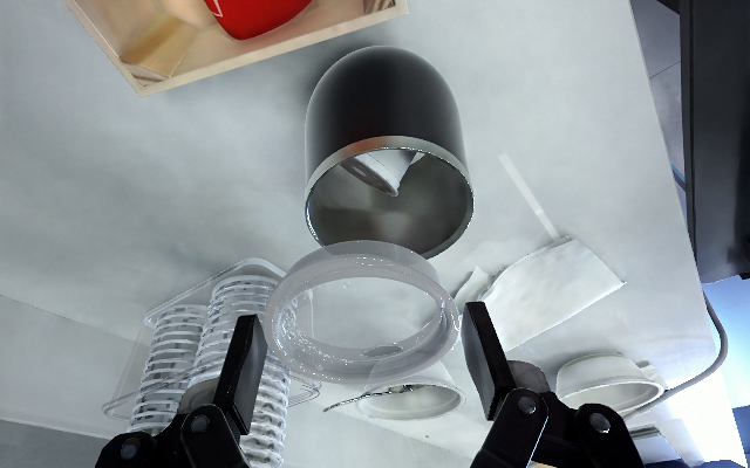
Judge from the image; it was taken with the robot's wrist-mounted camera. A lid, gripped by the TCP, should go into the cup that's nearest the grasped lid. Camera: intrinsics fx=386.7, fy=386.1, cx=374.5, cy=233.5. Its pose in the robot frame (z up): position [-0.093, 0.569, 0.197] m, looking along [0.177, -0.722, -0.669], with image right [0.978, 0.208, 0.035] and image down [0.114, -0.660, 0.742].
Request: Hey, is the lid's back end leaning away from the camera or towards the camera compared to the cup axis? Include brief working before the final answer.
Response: Leading end at (363, 302)
20 mm back along its center line: (364, 341)
If it were straight, that would be at (363, 344)
The difference has a component of 3.3 px towards the camera
At about 1.16 px/mm, that's 3.3 / 1.16 = 2.8 mm
Its back end leans asin(2.8 / 20) = 8° that way, so its leading end points away from the camera
Final answer: Towards
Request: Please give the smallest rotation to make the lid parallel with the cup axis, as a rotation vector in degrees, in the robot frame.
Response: [8, 1, 0]
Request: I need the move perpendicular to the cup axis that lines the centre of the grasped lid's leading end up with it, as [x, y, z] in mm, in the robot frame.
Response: [9.4, 19.0, 0.0]
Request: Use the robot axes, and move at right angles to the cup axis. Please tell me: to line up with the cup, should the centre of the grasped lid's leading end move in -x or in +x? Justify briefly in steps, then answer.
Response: Move right ≈ 13.7 mm, along [0.97, 0.24, 0.00]
Move away from the camera ≈ -16.1 mm, along [0.24, -0.97, 0.00]
x: 13.7 × 0.97 + -16.1 × 0.24 = 9.4 mm
Final answer: +x
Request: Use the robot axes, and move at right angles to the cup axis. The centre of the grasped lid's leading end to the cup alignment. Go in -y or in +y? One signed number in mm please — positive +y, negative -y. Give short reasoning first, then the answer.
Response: Move right ≈ 13.7 mm, along [0.97, 0.24, 0.00]
Move away from the camera ≈ -16.1 mm, along [0.24, -0.97, 0.00]
y: 13.7 × 0.24 + -16.1 × -0.97 = 18.9 mm
Final answer: 18.9
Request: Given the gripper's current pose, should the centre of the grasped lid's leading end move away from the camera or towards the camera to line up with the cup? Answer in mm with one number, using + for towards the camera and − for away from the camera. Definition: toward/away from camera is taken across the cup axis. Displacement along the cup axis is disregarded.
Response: 16.1
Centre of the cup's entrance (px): (389, 217)
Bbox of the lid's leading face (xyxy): [279, 239, 443, 349]
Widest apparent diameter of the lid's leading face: 165 px
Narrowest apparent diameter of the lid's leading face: 109 px
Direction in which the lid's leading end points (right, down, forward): [-0.04, -0.64, 0.77]
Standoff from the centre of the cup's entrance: 35.2 mm
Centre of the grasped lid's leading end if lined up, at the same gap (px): (394, 279)
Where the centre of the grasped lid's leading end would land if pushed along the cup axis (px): (362, 241)
